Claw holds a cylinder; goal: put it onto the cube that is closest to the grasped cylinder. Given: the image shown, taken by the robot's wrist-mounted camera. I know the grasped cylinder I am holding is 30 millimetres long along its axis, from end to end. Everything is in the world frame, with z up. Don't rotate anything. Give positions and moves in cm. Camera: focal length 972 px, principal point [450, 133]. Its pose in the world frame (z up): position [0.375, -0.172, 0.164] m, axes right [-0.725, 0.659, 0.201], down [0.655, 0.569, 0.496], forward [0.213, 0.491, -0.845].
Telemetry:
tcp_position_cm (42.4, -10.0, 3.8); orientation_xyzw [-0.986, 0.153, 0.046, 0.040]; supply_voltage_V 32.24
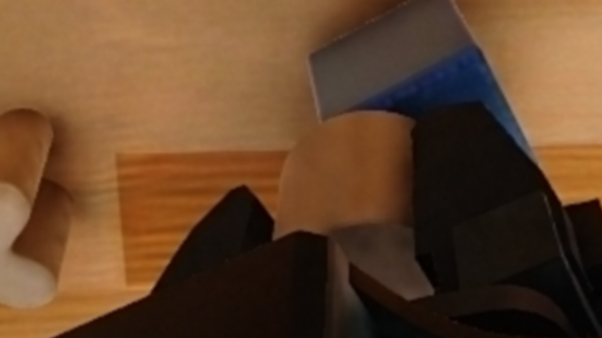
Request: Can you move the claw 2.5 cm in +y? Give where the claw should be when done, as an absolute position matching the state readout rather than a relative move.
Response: (42.4, -7.5, 3.8)
